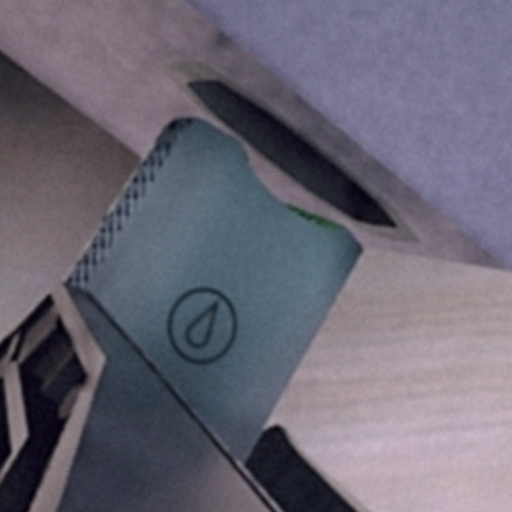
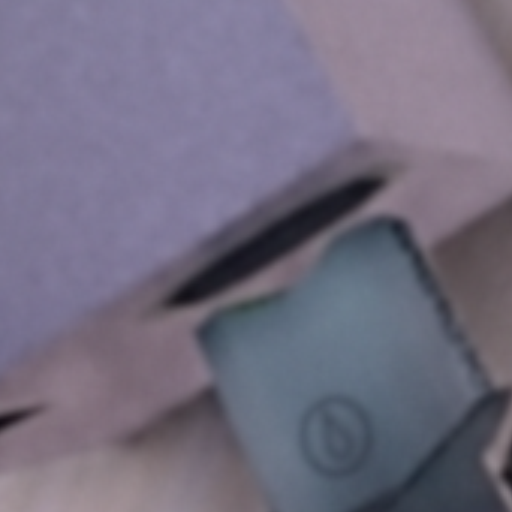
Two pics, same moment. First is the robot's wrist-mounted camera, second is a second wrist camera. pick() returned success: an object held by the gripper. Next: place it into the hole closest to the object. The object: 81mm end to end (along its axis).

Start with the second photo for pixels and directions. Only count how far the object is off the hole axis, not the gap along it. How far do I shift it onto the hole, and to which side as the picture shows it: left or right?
1 mm to the left

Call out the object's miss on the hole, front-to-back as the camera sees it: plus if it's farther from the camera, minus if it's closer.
+2 mm

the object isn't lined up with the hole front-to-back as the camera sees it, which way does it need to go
forward, toward the camera

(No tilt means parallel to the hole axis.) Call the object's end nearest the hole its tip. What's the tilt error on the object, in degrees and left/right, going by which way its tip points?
2° right

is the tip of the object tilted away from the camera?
yes
